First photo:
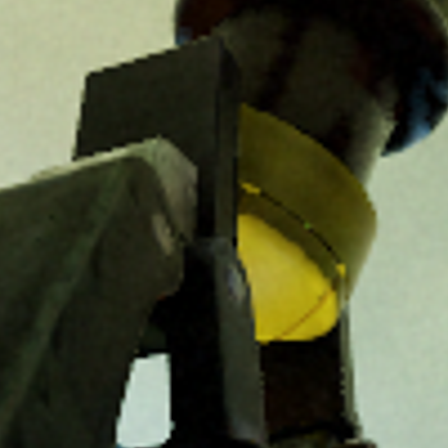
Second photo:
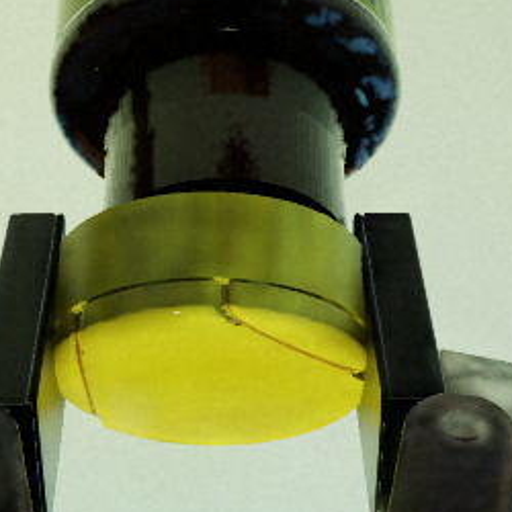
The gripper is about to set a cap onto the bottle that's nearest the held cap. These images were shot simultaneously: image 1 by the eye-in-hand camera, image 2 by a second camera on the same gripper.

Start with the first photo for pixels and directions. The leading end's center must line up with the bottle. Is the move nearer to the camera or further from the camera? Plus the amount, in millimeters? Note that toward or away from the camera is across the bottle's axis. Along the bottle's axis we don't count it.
Further, 2.0 mm
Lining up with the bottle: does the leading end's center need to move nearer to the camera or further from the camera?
Further
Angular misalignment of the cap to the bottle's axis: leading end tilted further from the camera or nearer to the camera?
Nearer
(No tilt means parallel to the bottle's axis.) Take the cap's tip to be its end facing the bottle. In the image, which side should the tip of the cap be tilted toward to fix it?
Left
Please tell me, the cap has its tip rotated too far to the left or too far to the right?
Too far to the right.
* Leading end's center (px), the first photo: [254, 184]
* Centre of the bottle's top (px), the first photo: [259, 175]
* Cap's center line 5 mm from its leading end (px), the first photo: [240, 210]
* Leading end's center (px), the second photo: [211, 267]
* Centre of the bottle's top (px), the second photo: [224, 251]
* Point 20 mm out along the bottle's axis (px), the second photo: [223, 390]
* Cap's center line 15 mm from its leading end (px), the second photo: [210, 378]
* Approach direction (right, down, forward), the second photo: [0.01, -0.77, 0.64]
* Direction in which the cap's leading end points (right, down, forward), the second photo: [0.01, -0.84, 0.55]
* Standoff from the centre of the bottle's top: 3.2 mm
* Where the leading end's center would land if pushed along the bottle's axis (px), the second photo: [211, 246]
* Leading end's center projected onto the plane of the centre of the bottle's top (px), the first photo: [261, 168]
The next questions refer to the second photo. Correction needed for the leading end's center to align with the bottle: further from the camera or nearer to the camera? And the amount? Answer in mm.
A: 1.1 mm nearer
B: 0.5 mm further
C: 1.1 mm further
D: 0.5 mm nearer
C
